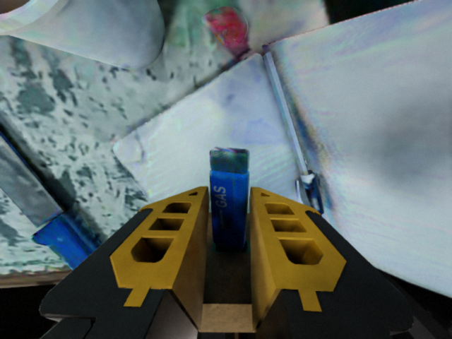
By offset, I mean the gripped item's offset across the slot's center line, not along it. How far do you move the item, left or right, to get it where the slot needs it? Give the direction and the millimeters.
2 mm right
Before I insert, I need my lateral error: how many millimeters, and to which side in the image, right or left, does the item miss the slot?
2 mm, left
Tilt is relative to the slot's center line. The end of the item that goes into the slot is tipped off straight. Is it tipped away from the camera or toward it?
away
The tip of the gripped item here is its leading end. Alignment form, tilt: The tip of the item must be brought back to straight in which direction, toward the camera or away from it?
The tip must be brought back 5° toward the camera.
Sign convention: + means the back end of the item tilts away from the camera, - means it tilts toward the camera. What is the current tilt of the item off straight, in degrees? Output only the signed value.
-5
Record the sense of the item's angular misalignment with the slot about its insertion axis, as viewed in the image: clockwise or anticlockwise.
clockwise
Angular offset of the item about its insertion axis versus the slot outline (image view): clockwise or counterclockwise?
clockwise
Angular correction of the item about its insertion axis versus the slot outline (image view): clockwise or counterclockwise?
counterclockwise
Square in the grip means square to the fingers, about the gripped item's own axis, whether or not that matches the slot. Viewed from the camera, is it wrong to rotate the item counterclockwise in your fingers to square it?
No
